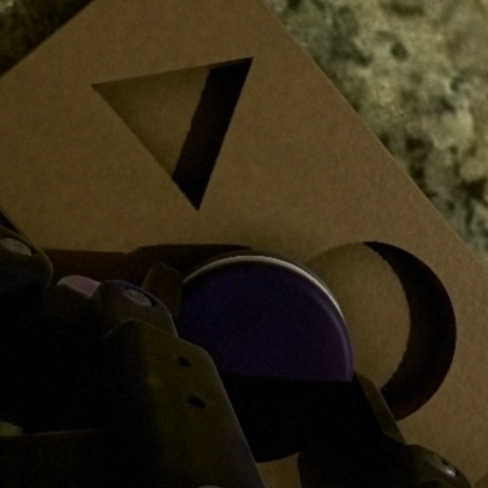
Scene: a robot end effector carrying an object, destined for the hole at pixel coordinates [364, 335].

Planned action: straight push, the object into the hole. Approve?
No. Tilt the object's rear end 4.3 degrees to the right and 5.0 degrees toward the top of the picture, pivoting on its leading end. Shift the object 25.1 mm to the right. Then guide it straight in.
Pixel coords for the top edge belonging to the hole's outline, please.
(364, 241)
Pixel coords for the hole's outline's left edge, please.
(271, 336)
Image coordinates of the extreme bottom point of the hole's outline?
(364, 428)
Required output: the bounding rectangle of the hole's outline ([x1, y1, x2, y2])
[271, 241, 455, 427]
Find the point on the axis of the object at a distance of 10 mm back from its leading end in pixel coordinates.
(250, 359)
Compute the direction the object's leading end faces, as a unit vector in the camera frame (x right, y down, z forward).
[0.01, -0.10, 0.99]
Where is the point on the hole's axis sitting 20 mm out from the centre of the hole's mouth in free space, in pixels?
(388, 360)
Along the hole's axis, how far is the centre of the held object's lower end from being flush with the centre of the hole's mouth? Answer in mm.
3.5 mm
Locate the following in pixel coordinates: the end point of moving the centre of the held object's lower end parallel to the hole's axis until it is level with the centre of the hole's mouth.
(249, 338)
